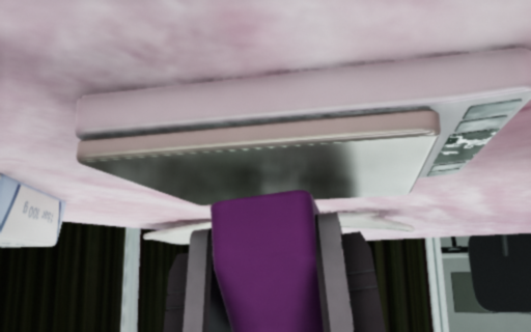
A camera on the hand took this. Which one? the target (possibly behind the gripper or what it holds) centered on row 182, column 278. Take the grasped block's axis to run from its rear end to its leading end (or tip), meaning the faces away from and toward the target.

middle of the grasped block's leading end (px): [279, 220]
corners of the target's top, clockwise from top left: [65, 161], [447, 132], [410, 195], [197, 206]
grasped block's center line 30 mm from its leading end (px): [288, 318]
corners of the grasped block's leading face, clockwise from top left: [205, 202], [309, 187], [330, 232], [259, 241]
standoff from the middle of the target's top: 14 mm
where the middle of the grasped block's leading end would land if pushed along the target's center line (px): [277, 177]
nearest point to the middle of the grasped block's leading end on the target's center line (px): [279, 222]
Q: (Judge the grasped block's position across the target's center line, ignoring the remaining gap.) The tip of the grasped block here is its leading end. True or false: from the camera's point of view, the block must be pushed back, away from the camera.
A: True
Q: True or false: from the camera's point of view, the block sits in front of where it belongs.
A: True
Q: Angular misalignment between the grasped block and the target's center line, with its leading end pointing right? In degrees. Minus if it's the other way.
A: -4
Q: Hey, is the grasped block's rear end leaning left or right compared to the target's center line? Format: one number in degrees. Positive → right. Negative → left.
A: 4
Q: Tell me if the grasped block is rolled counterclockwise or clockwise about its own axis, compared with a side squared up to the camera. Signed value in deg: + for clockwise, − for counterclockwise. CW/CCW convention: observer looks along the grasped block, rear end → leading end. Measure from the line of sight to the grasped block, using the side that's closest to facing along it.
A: -9
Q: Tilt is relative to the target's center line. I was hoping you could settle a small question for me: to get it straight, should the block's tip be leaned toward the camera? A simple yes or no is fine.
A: Yes
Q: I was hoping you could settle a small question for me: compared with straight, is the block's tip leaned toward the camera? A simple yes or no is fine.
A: No
